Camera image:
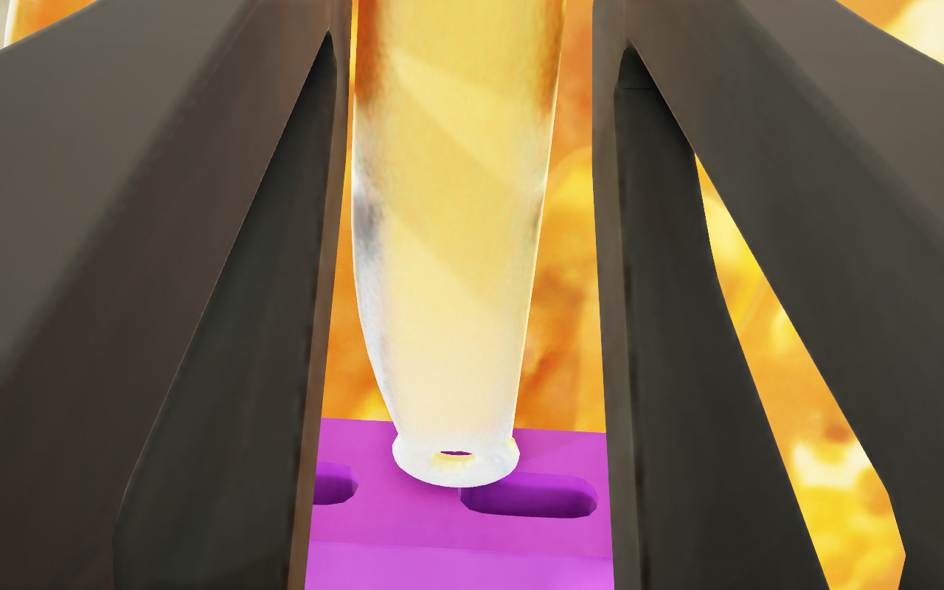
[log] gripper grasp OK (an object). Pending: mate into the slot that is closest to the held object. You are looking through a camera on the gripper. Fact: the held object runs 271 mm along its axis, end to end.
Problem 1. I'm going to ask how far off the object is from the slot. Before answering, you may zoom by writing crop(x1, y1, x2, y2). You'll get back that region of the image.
crop(150, 90, 650, 590)
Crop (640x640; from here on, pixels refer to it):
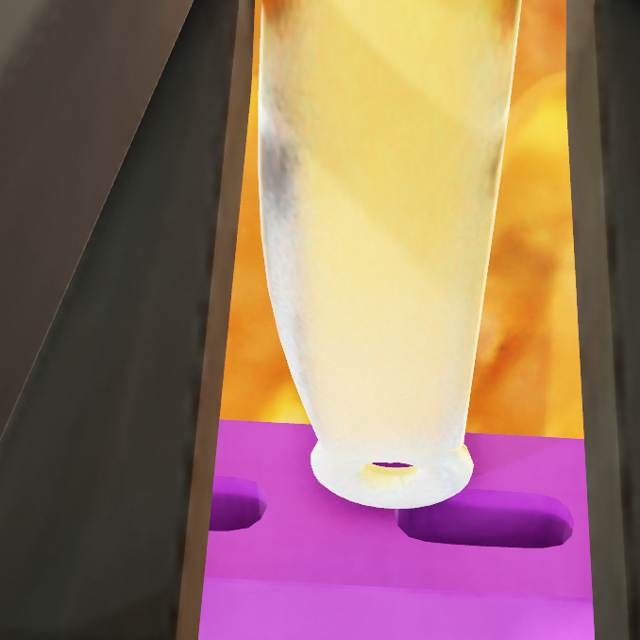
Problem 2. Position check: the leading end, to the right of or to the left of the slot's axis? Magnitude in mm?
13.7 mm left
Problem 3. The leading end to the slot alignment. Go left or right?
Right
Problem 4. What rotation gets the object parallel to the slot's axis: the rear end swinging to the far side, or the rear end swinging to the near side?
Far side
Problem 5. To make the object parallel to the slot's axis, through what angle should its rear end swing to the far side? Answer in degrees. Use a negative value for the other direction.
12
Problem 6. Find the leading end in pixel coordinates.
(391, 499)
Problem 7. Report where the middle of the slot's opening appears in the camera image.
(484, 517)
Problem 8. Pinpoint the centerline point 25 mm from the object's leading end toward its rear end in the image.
(392, 410)
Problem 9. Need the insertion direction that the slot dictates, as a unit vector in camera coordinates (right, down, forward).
[-0.04, 0.77, 0.63]
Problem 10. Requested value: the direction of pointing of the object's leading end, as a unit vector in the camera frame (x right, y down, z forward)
[-0.02, 0.63, 0.77]
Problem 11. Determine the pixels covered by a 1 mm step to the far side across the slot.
5.6
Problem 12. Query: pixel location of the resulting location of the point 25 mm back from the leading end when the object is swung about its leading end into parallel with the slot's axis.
(395, 378)
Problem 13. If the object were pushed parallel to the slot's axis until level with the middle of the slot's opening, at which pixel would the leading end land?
(390, 513)
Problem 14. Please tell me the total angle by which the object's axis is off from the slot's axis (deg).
12
